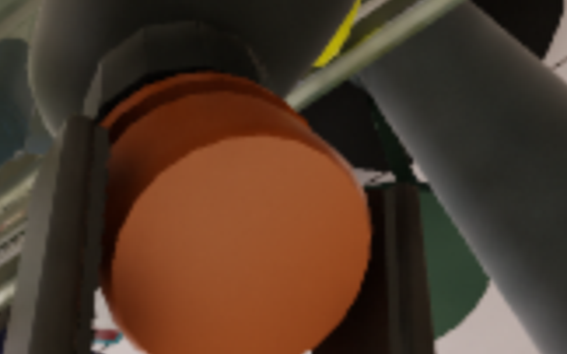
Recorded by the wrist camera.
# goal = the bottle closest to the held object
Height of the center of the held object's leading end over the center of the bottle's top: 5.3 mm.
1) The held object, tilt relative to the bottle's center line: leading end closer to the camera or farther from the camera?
farther
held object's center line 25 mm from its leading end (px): (238, 256)
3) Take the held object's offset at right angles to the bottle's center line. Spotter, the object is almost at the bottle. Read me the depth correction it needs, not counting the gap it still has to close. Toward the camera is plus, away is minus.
+3.4 mm
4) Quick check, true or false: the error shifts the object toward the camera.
False
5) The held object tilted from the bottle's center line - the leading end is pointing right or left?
left
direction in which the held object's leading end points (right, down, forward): [-0.22, -0.40, 0.89]
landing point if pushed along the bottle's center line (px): (195, 185)
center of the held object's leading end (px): (198, 199)
